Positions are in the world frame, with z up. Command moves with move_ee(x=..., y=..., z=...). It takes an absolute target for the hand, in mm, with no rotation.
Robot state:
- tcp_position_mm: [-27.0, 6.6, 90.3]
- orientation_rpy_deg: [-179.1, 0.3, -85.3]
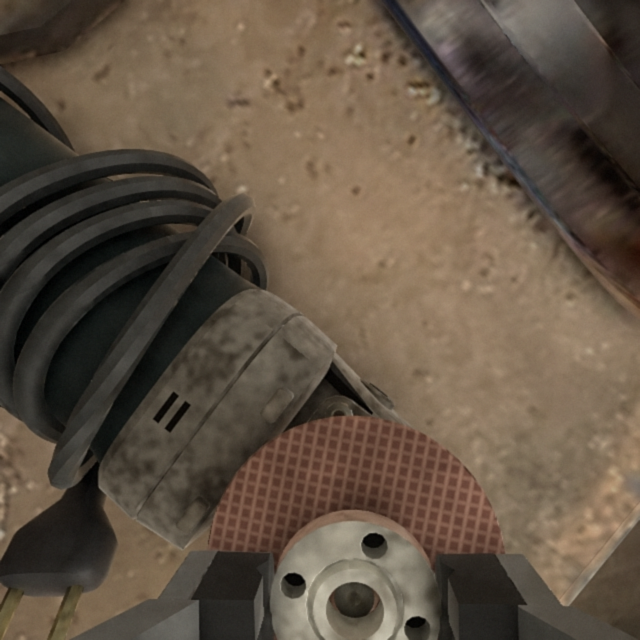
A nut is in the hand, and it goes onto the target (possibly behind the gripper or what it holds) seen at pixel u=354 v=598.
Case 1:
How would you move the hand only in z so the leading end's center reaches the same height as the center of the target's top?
move_ee(x=-27.0, y=6.6, z=88.9)
